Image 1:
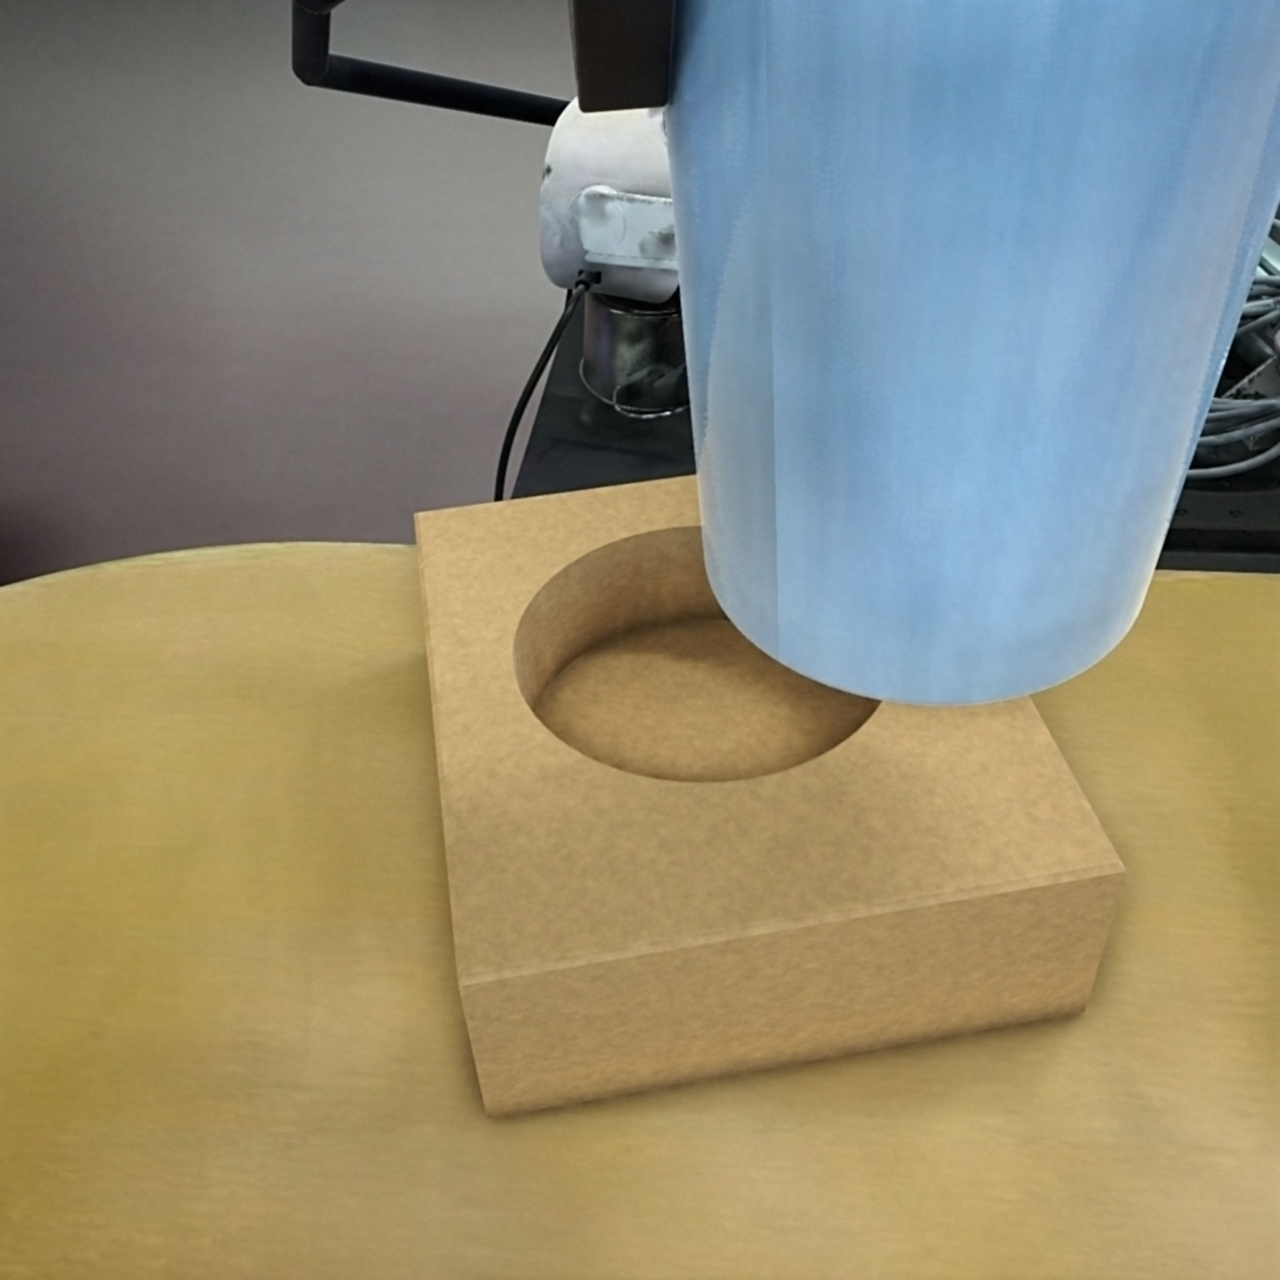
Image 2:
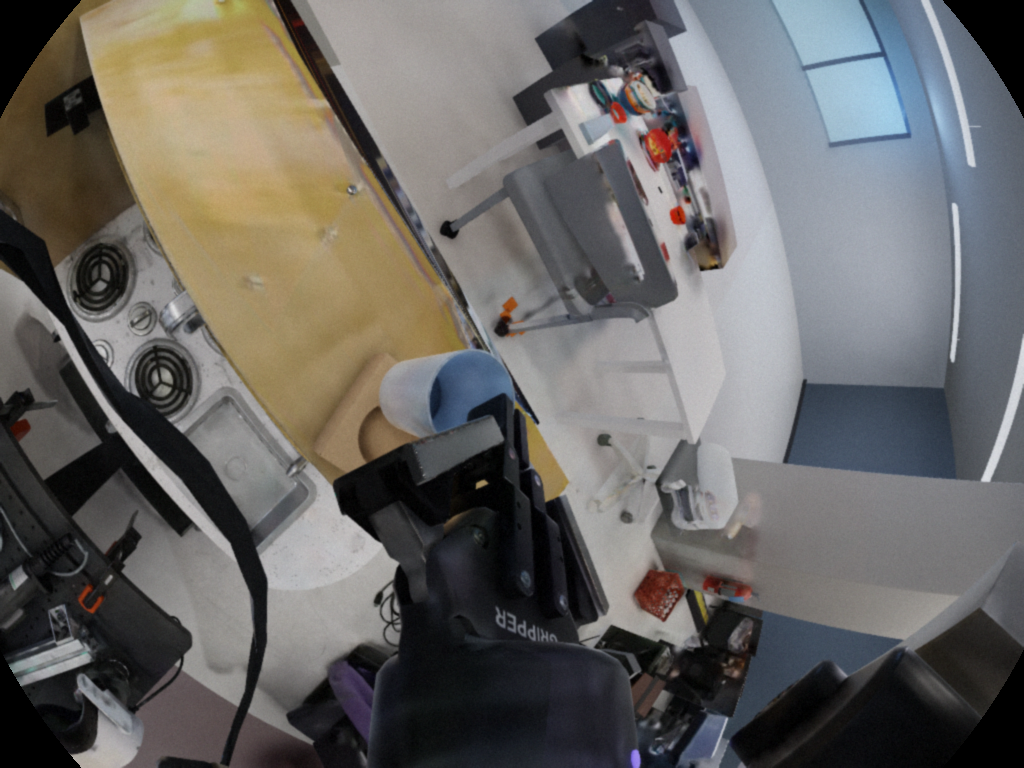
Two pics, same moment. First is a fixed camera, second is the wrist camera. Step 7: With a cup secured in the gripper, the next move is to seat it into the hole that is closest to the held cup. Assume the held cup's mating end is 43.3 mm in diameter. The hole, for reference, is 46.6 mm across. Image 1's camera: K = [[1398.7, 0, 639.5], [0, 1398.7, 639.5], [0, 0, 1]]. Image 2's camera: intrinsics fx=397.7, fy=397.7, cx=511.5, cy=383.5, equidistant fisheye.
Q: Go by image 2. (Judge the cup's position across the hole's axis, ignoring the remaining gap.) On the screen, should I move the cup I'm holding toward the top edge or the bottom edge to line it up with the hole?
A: bottom
